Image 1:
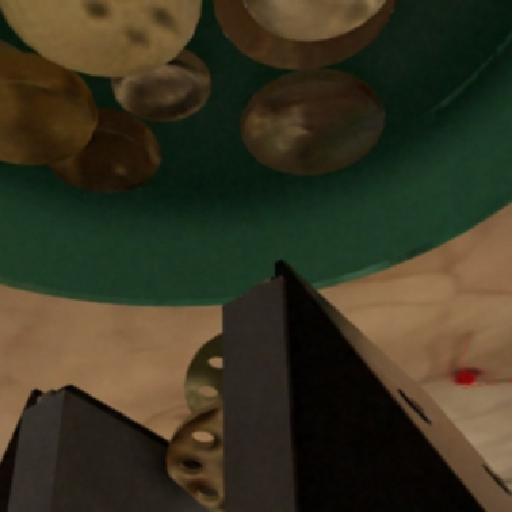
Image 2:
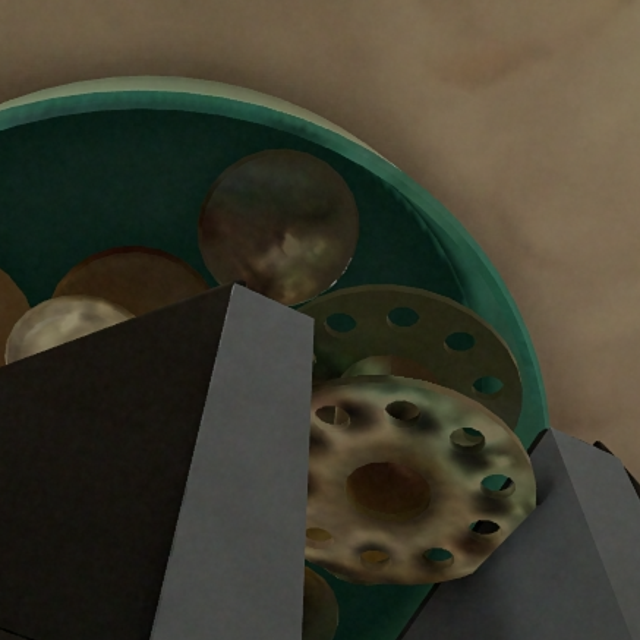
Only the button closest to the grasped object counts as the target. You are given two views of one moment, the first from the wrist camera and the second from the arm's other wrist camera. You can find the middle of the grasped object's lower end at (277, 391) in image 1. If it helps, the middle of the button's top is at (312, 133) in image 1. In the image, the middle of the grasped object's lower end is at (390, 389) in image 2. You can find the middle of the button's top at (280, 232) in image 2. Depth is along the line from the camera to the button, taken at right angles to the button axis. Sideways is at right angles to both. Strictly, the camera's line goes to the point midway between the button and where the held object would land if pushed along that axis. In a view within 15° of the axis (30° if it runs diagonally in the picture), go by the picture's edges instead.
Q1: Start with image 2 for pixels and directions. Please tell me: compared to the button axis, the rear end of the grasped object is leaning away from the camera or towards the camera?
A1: Away

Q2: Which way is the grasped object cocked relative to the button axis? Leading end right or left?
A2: Right

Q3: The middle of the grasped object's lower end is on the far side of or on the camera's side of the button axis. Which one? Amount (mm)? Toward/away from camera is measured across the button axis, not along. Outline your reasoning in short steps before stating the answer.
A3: Image 2: leading end at (390, 389), button at (280, 232)
Image 1: leading end at (277, 391), button at (312, 133)
Let g be the gap along the axis, d the offset away from image 2's camera, and s the offset to the right in image 2
s ≈ 2.5 mm
In image 2 it looks 14.8 mm out along the axis: 0.28 g + 0.96 d - 0.04 s = 14.8
In image 1 it looks 26.8 mm out along the axis: 0.77 g - 0.09 d + 0.63 s = 26.8
Solving: g = 33.4 mm, d = 5.8 mm
=> 5.8 mm to the far side
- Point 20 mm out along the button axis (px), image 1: (323, 273)
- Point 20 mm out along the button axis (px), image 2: (306, 290)
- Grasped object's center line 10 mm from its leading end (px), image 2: (382, 481)
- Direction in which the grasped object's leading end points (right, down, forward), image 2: [0.11, -0.60, 0.79]
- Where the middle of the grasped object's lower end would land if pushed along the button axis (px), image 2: (322, 266)
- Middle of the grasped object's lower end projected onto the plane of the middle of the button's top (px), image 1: (266, 146)
